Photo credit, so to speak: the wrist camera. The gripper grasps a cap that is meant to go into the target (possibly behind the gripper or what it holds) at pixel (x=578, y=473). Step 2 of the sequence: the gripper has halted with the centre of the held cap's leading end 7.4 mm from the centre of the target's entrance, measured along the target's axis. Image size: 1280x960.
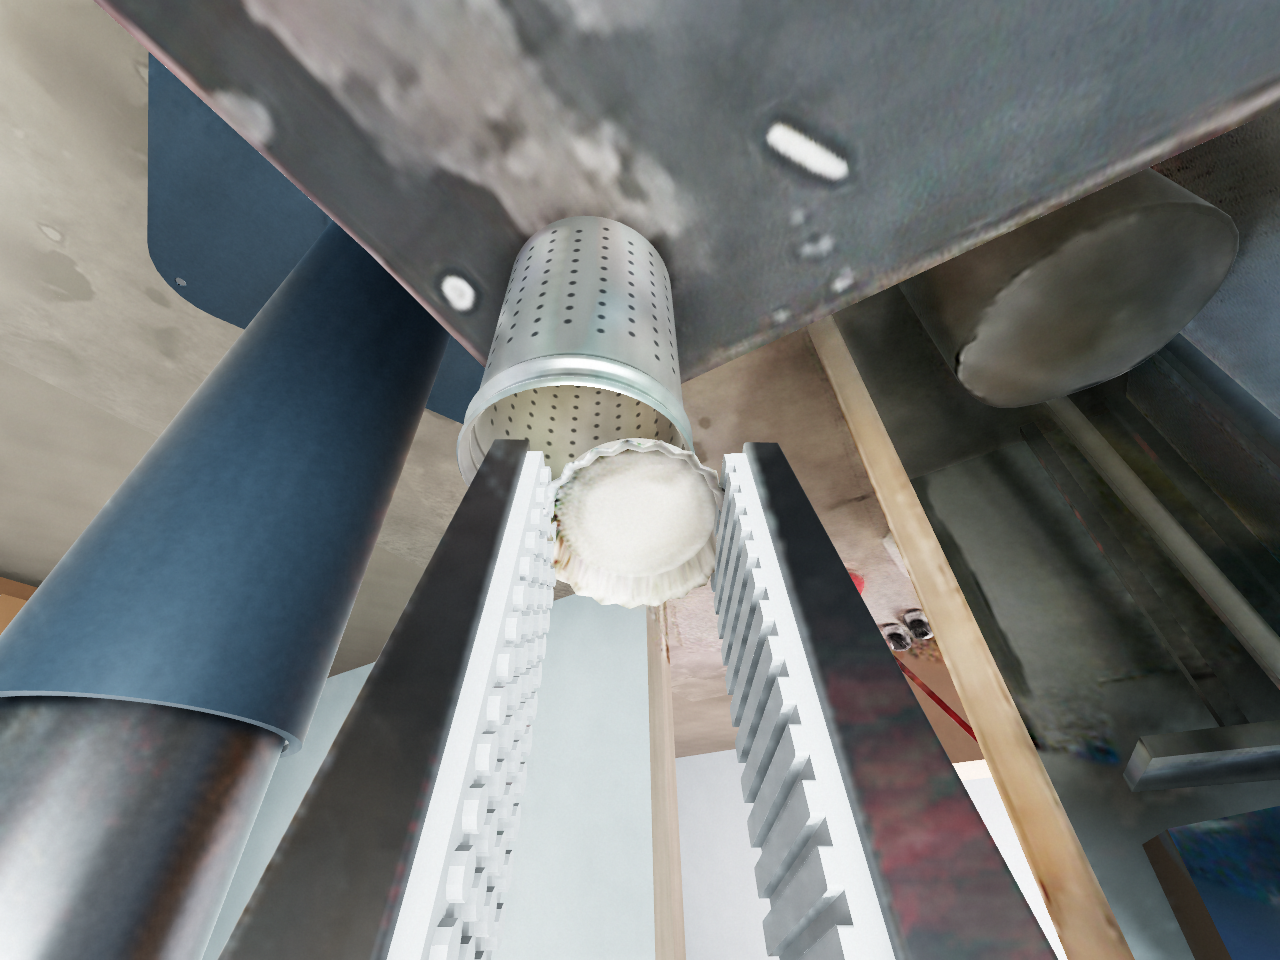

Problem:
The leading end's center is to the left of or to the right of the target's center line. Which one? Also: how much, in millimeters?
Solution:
right, 9.1 mm

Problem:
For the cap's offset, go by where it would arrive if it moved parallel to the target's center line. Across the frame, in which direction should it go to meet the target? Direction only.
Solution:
left

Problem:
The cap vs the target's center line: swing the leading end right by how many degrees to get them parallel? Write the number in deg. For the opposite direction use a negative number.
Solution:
-1

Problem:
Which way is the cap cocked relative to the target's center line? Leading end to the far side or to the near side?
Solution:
far side

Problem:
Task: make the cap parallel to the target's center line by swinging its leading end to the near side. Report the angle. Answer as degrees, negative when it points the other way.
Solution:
20

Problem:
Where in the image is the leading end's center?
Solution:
[635, 510]

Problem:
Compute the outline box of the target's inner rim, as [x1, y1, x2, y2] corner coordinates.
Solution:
[460, 385, 691, 535]

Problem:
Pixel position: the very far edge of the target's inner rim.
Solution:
[580, 535]

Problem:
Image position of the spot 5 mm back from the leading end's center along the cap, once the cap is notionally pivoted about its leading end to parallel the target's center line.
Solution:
[635, 537]

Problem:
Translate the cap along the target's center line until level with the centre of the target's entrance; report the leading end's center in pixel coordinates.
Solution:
[634, 472]

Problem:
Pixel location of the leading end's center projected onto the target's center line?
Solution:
[575, 510]
